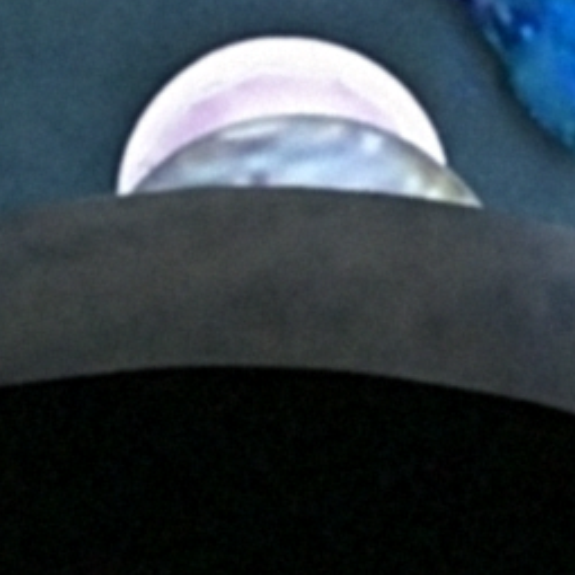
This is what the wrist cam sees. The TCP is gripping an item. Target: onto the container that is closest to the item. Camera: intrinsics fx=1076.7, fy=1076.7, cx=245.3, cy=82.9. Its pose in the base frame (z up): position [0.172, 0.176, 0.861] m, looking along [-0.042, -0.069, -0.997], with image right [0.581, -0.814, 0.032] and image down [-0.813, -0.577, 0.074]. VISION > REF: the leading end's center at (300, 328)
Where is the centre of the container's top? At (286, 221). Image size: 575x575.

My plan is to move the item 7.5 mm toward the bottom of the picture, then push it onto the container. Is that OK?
Not yet. That move goes the wrong way. Swing the item's rear end 6° to the right, pivoting on its leading end. Shift the item 7.5 mm toward the top of the picture. Then slide it straight on.
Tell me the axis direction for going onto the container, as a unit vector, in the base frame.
[0.00, 0.00, -1.00]
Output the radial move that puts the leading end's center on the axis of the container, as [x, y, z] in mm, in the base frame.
[6.5, 3.9, 0.0]
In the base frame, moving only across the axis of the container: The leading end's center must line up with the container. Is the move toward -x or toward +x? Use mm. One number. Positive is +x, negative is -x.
6.5
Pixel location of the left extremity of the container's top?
(128, 222)
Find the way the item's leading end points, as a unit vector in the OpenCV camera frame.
[0.06, -0.10, 0.99]
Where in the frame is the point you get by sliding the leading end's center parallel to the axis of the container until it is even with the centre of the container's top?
(283, 264)
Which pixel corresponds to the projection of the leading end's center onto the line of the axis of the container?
(305, 274)
